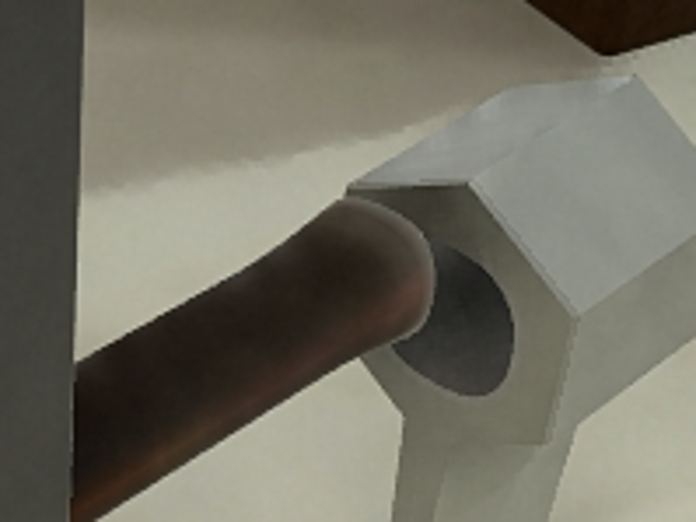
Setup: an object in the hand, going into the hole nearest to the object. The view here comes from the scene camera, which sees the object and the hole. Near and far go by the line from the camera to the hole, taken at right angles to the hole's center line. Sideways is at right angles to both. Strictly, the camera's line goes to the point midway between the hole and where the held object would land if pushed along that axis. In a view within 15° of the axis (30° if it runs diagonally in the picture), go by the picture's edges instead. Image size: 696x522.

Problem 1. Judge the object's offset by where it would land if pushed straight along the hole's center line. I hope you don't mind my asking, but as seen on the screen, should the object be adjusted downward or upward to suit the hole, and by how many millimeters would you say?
Downward, 6 mm

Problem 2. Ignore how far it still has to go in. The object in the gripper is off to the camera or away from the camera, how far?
To the camera, 3 mm.

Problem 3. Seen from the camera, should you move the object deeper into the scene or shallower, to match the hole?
Deeper

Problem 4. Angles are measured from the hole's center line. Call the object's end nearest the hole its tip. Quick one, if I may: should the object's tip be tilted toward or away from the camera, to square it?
Toward

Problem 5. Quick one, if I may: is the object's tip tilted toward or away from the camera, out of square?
Away

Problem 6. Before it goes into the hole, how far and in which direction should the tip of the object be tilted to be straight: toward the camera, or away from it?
6° toward the camera
